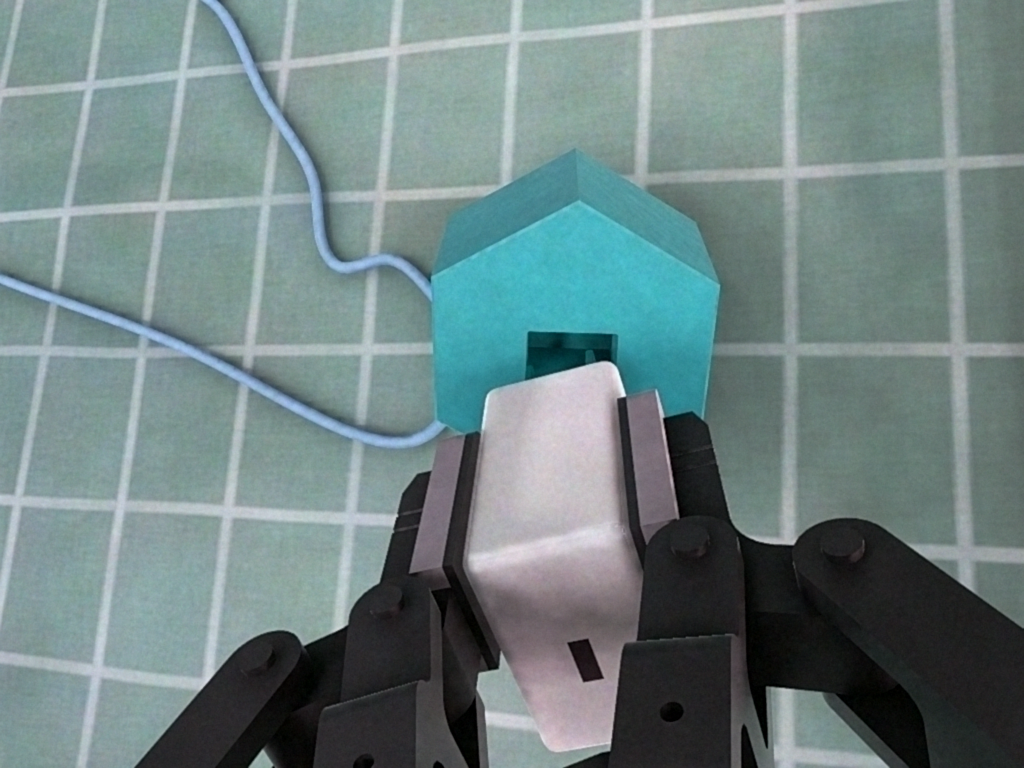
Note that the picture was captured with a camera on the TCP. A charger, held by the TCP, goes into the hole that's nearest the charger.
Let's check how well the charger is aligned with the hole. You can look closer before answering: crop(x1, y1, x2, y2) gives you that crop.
crop(450, 280, 690, 520)
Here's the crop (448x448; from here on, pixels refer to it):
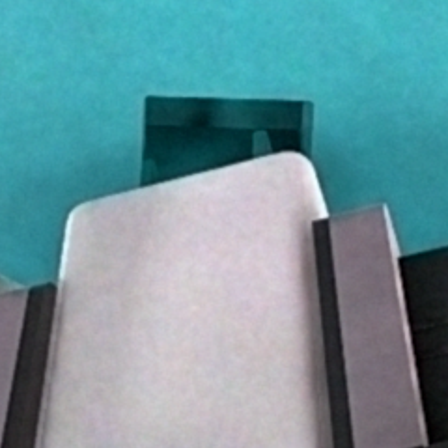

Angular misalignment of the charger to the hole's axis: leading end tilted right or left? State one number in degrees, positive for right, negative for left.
0.9

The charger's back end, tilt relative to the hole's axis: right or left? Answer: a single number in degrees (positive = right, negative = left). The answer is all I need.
-0.9

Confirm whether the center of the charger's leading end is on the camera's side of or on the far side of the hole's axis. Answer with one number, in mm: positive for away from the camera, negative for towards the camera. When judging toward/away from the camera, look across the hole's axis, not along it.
0

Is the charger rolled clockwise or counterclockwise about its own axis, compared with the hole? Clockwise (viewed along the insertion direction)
Counterclockwise

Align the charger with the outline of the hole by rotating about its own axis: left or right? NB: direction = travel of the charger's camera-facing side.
Right

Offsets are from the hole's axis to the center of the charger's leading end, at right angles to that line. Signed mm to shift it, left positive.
-2 mm

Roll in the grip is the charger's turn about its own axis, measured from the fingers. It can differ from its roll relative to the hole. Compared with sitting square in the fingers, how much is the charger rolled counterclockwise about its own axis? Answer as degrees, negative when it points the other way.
0.7

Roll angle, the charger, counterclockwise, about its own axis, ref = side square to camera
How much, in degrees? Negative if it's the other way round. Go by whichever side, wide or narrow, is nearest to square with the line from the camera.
17.5

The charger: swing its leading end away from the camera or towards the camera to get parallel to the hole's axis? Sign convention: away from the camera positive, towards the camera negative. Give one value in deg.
2.6

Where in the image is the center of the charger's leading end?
(210, 168)

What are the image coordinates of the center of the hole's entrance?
(226, 143)

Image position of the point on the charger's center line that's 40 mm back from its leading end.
(207, 390)

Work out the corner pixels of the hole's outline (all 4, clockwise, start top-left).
(143, 95), (314, 100), (308, 189), (140, 184)

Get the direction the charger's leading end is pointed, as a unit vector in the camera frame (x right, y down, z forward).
[0.05, -0.52, 0.86]

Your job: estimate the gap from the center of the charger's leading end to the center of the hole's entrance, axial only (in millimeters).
5 mm

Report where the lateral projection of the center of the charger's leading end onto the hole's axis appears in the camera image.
(227, 164)

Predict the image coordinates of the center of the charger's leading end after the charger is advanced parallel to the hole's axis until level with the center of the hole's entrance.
(210, 146)
